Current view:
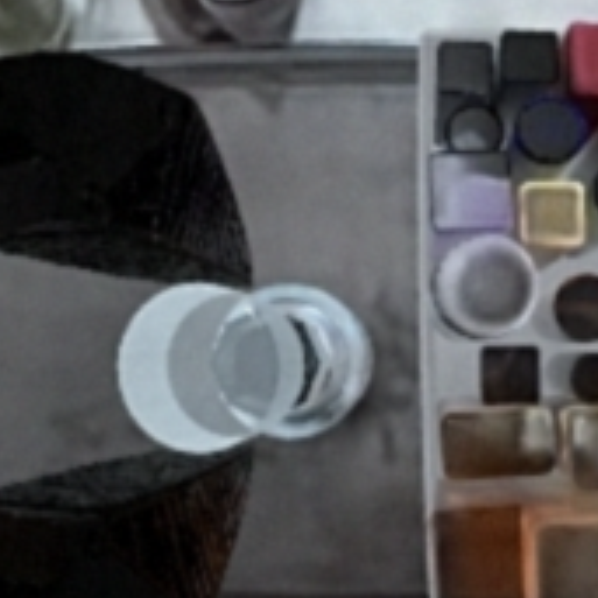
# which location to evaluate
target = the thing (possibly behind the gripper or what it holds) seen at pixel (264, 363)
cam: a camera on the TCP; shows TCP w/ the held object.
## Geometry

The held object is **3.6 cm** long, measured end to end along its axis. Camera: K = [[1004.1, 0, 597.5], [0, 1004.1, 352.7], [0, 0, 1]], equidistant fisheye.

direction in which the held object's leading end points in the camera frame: [-0.16, 0.00, 0.99]
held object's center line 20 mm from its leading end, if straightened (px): (215, 367)

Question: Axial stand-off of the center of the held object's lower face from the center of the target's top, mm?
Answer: Can't tell exactly from nearly end-on: roughly 0 to 17 mm. A look from the side would settle it.
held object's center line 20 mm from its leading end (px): (214, 366)
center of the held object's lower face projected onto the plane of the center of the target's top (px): (244, 364)
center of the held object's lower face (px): (234, 365)
